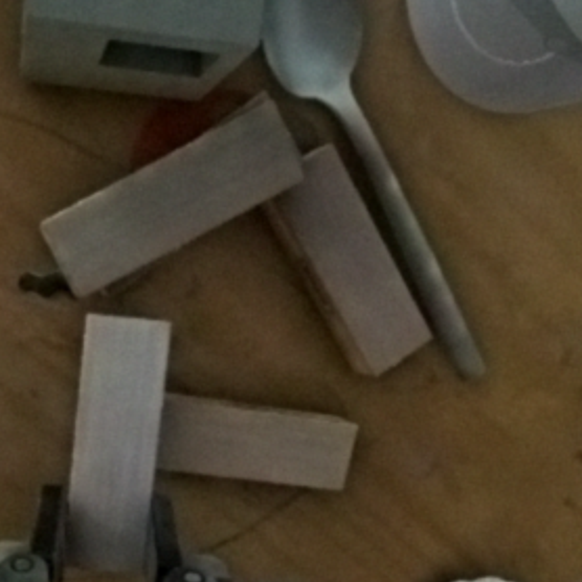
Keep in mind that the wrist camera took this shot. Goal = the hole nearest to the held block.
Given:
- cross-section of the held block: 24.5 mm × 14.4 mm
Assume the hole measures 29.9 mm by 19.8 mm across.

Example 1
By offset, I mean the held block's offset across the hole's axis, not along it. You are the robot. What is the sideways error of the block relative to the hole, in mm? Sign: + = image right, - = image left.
-2.0 mm
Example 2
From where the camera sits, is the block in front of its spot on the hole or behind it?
behind
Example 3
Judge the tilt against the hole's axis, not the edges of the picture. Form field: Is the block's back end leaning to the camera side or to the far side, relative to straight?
The back end leans 4° to the camera side.
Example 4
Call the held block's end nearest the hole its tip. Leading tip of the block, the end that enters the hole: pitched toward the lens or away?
Away
